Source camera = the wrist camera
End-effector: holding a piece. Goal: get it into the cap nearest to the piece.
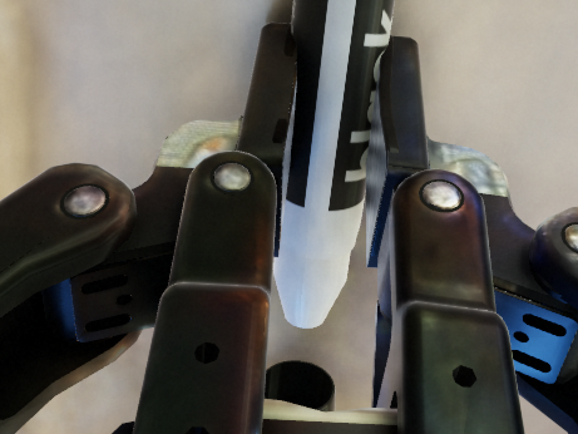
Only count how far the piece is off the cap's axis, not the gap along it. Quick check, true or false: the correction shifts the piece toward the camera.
True

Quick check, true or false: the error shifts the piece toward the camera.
False

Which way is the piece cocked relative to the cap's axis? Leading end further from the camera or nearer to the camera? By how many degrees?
further, 1°

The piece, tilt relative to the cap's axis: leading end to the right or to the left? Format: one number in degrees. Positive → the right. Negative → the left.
0
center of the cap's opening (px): [297, 385]
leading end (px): [304, 315]
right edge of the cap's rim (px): [333, 389]
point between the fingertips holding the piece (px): [333, 71]
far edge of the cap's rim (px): [300, 361]
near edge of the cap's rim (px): [294, 412]
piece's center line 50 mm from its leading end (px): [334, 81]
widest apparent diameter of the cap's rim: 72 px
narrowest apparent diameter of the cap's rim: 50 px
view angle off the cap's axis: 50°
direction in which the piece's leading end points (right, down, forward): [-0.12, 0.94, 0.33]
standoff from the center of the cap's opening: 15.9 mm
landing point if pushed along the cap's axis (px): [297, 380]
